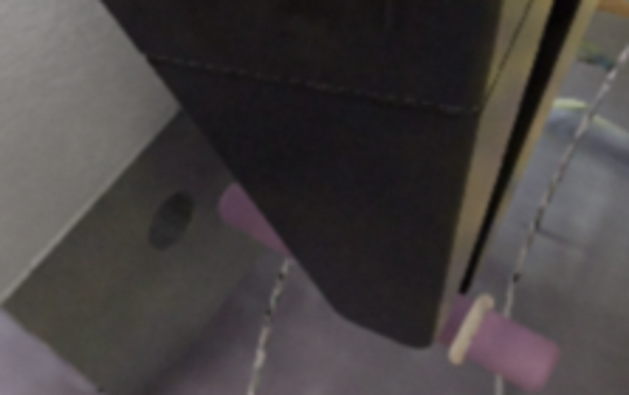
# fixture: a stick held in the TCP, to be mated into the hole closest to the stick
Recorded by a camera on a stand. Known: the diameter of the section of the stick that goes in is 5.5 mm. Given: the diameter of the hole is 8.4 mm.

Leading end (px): (229, 199)
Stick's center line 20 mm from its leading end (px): (367, 273)
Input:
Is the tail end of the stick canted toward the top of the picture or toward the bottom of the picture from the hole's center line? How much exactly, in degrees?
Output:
1° up
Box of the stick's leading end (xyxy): [215, 179, 242, 218]
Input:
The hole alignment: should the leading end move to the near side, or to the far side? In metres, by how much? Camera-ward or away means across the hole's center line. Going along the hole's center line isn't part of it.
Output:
0.003 m to the near side
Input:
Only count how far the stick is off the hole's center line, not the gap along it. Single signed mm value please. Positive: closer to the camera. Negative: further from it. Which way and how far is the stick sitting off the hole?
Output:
-3
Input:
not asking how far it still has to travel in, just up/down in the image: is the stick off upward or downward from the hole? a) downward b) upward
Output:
b
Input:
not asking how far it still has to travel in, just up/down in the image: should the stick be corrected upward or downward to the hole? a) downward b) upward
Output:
a
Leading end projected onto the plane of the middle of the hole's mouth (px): (204, 186)
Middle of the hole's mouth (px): (171, 220)
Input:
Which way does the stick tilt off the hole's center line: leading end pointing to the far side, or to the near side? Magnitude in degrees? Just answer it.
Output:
1° to the far side
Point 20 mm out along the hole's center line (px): (303, 300)
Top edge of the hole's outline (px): (188, 191)
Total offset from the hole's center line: 0.007 m
